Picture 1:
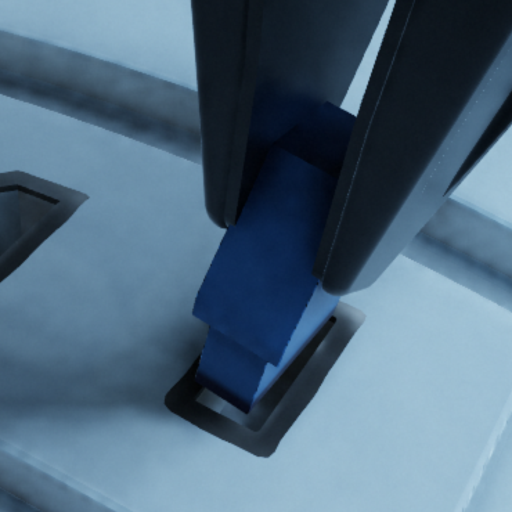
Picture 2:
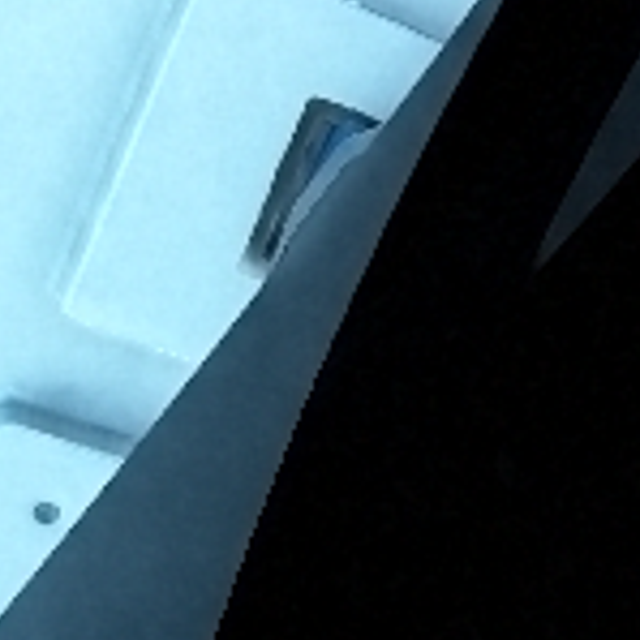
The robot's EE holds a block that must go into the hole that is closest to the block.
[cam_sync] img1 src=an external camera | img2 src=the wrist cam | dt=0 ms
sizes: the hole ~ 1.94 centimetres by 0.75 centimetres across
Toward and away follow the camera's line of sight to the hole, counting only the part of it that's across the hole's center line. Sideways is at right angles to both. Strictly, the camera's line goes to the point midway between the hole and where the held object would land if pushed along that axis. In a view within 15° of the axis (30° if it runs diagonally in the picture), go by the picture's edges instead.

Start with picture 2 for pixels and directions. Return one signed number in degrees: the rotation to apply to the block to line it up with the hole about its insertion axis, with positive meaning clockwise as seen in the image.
-3.1

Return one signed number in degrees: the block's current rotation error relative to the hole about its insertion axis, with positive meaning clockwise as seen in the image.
3.1

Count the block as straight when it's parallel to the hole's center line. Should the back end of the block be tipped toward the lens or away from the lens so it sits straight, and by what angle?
Away from the lens, 4.7°

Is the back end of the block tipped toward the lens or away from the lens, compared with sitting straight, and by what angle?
Toward the lens, 4.7°

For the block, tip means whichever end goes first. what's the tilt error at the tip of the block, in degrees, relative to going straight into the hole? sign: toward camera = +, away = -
-4.7°
